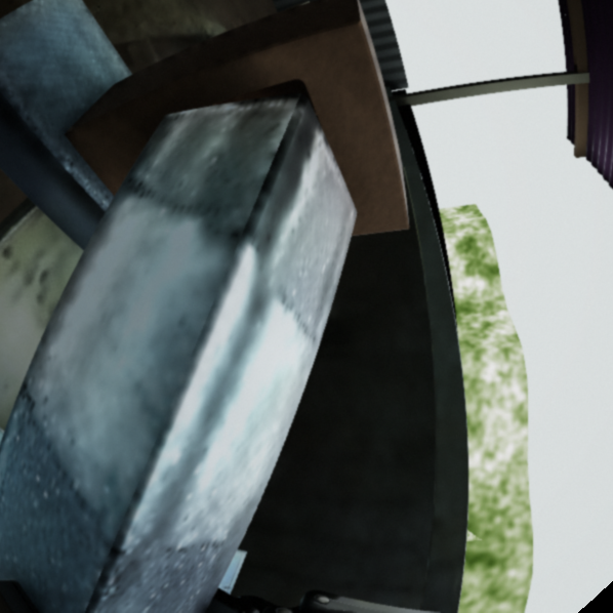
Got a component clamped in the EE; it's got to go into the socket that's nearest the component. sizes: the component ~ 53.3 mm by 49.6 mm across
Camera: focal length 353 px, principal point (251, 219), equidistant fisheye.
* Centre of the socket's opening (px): (261, 162)
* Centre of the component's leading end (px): (264, 165)
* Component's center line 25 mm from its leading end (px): (235, 233)
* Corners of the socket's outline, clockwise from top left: (168, 119), (302, 77), (348, 204), (234, 220)
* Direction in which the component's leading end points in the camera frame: [0.35, -0.84, 0.41]
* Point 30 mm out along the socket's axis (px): (241, 224)
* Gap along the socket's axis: 11.4 mm
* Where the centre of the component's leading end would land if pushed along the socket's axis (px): (270, 144)
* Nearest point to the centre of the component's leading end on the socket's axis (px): (254, 183)
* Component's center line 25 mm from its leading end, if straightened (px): (245, 224)
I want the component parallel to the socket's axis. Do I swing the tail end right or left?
Right
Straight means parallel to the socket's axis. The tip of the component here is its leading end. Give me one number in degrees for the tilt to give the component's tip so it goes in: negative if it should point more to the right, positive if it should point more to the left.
+5°
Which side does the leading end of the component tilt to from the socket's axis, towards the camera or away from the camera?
Towards
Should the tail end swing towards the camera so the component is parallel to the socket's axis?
Yes
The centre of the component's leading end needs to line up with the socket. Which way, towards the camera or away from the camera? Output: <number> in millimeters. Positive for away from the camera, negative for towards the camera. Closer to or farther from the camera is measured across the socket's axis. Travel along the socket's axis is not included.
8.6
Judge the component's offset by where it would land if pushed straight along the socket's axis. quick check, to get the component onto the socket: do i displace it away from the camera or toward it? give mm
away from the camera, 8.6 mm
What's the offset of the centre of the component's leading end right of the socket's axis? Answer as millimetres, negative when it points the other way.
1.1
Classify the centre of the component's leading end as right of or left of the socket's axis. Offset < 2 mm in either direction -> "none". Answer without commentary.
none
